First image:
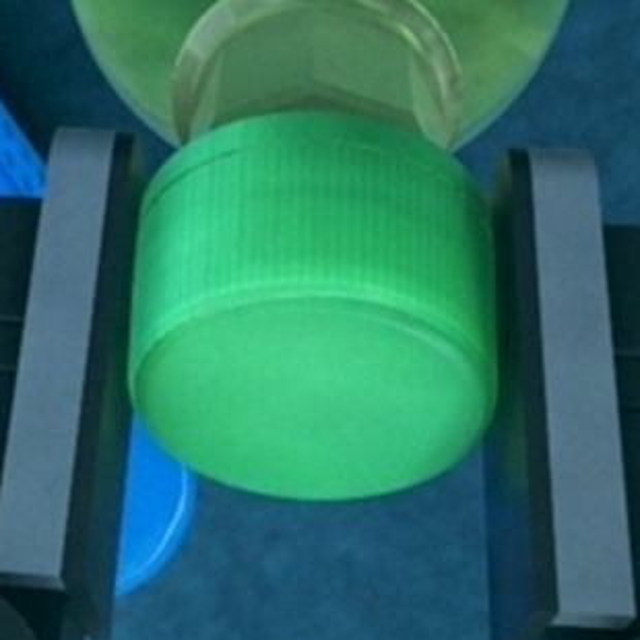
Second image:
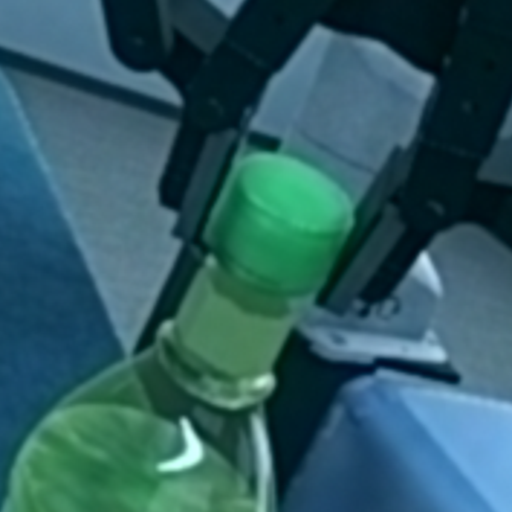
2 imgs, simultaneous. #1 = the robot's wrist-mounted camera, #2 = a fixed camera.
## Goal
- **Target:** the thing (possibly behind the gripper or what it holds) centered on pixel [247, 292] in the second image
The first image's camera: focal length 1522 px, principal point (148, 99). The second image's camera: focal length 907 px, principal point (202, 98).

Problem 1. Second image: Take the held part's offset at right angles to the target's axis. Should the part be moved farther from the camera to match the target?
No
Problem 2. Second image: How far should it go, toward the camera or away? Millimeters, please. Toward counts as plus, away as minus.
+3 mm
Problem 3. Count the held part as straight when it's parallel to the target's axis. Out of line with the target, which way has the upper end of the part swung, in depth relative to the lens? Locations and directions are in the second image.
Toward the lens
